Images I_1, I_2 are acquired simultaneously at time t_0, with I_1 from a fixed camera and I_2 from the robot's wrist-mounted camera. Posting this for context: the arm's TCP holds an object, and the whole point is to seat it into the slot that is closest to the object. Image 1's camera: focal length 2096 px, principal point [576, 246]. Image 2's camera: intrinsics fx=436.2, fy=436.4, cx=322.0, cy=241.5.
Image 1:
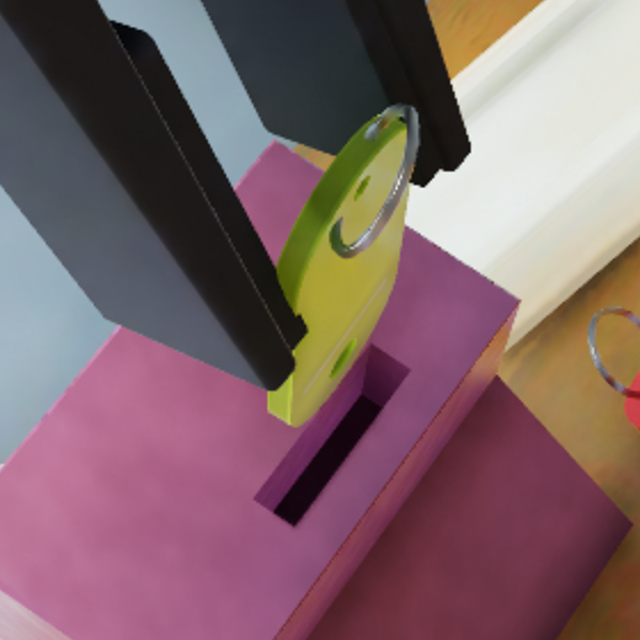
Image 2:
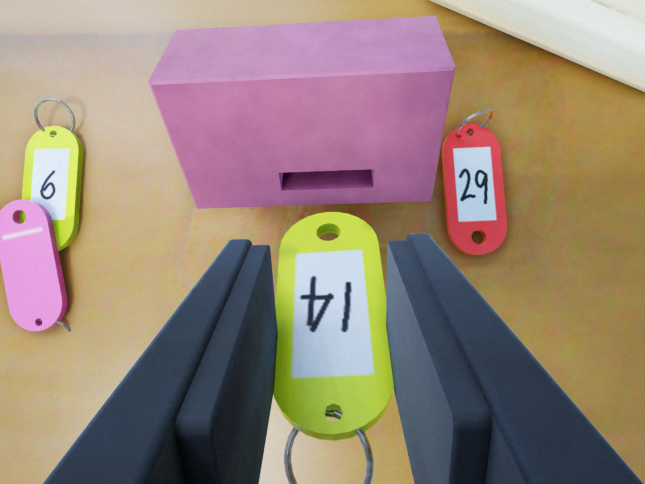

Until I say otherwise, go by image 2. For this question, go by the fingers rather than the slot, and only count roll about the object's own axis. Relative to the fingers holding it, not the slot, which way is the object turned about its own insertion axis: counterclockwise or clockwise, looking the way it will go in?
Counterclockwise
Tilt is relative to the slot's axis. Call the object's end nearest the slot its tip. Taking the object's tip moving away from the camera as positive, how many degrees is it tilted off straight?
1.9°
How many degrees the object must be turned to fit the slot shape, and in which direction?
1.7° clockwise
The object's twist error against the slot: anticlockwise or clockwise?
The twist error is anticlockwise.
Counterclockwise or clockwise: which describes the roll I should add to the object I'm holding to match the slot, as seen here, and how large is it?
Clockwise, 1.7°.
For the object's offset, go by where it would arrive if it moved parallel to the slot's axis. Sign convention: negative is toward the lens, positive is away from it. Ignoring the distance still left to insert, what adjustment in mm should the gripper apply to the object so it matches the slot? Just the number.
1.9
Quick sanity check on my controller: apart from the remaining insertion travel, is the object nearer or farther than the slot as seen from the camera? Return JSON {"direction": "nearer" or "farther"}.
{"direction": "nearer"}
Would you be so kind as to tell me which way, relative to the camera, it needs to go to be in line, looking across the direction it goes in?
Away from the camera
